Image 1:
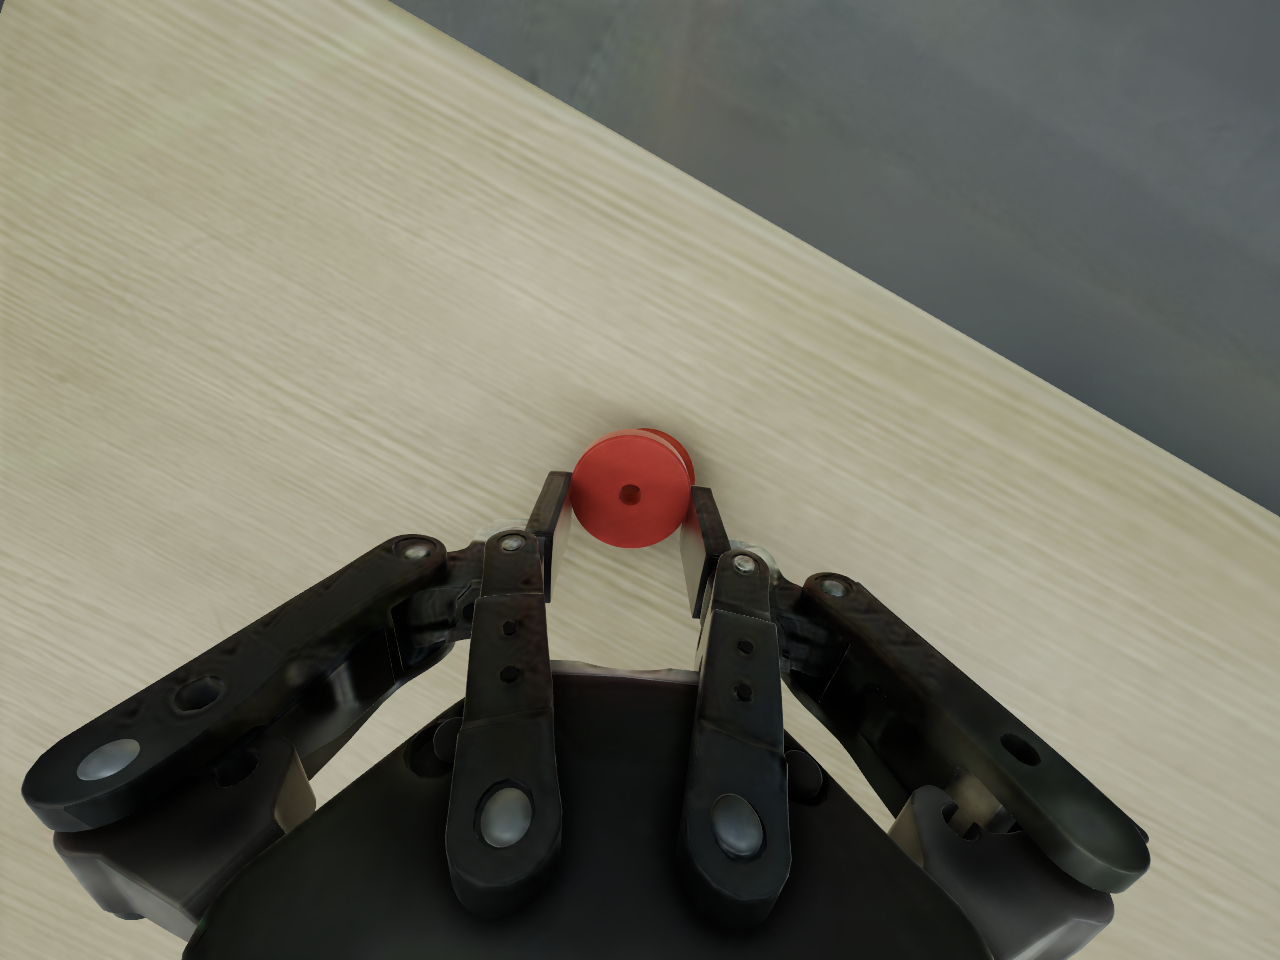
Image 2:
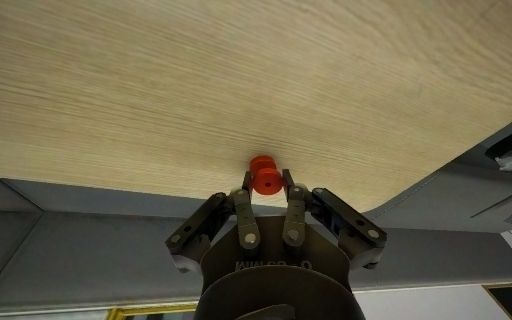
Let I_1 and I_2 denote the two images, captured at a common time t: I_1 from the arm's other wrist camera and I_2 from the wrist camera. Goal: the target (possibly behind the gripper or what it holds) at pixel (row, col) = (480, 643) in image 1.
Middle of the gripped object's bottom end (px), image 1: (630, 484)
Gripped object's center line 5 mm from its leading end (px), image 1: (630, 489)
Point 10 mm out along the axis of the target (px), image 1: (642, 483)
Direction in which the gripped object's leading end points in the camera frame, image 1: [0.00, -0.31, 0.95]
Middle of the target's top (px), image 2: (263, 170)
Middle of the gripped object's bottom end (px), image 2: (267, 179)
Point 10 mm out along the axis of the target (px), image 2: (264, 176)
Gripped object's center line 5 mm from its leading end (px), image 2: (267, 182)
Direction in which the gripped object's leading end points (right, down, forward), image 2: [0.00, -0.54, 0.84]
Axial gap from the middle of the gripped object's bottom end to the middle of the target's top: 15.8 mm
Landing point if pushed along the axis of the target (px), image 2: (265, 170)
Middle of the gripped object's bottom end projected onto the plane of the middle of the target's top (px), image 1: (633, 478)
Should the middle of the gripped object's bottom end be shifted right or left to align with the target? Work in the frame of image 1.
Right
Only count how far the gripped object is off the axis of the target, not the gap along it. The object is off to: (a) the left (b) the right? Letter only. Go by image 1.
a
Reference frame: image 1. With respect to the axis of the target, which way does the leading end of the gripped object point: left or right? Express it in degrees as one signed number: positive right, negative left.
-2
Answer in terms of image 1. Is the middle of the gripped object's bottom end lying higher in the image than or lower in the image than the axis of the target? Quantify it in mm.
Higher, 0.5 mm
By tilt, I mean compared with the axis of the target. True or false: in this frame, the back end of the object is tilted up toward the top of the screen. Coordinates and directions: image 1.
False
